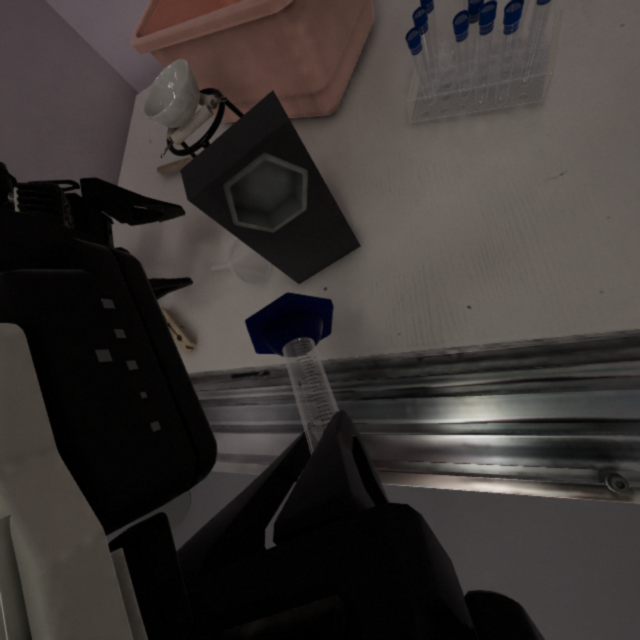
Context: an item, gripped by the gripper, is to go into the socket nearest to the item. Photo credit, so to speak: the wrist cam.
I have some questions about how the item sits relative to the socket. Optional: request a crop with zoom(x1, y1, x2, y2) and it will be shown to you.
zoom(20, 70, 410, 460)
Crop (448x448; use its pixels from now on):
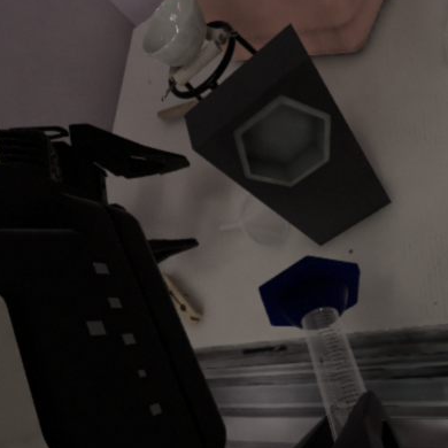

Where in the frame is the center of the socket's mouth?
x=286, y=147

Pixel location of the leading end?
x=311, y=292

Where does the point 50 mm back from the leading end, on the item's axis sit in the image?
x=338, y=377

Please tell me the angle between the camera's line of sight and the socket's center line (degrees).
41°

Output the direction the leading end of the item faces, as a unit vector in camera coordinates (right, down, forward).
[-0.31, -0.77, 0.56]

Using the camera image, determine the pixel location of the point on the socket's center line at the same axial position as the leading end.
x=342, y=281

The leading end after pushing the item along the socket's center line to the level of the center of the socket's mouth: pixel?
x=260, y=155

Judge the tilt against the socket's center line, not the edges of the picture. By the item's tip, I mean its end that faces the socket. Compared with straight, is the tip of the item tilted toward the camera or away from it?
The tip is tilted 11° away from the camera.

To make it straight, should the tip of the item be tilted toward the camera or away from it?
The tip should be tilted 11° toward the camera.

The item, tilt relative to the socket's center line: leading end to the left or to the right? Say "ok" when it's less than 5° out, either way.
ok
